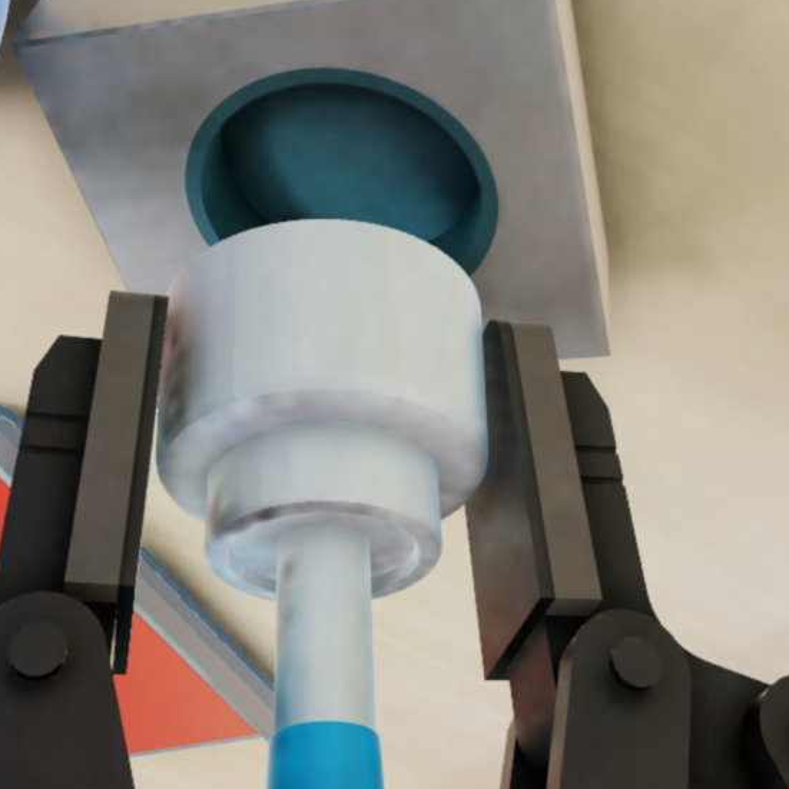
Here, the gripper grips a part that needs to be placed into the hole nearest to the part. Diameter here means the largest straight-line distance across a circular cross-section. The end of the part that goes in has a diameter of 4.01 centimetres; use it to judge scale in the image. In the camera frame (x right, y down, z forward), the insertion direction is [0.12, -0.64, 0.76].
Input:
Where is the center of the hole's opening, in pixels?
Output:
(340, 203)
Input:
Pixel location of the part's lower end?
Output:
(322, 320)
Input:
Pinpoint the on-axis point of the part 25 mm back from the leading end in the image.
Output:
(324, 498)
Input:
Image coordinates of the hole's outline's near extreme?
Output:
(367, 87)
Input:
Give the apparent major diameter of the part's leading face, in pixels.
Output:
318
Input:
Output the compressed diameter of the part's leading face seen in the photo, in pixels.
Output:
187
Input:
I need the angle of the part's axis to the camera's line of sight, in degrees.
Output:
54
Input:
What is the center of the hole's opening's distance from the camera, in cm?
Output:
17.8 cm
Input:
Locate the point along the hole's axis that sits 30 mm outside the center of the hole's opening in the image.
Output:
(304, 348)
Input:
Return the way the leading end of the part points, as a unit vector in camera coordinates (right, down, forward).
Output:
[-0.04, -0.77, 0.64]
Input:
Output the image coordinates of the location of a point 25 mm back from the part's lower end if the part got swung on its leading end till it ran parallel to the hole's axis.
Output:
(286, 474)
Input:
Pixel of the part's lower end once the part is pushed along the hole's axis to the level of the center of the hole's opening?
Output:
(353, 188)
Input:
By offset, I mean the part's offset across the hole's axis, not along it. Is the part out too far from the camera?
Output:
No
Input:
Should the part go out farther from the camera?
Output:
Yes
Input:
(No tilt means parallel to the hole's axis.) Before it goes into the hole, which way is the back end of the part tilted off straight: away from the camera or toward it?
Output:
The back end is tilted 8° away from the camera.
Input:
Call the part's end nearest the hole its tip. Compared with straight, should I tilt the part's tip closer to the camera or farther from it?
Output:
Farther from the camera.
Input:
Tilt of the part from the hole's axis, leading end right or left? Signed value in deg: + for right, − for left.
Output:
-11
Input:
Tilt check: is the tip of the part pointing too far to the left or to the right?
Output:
left
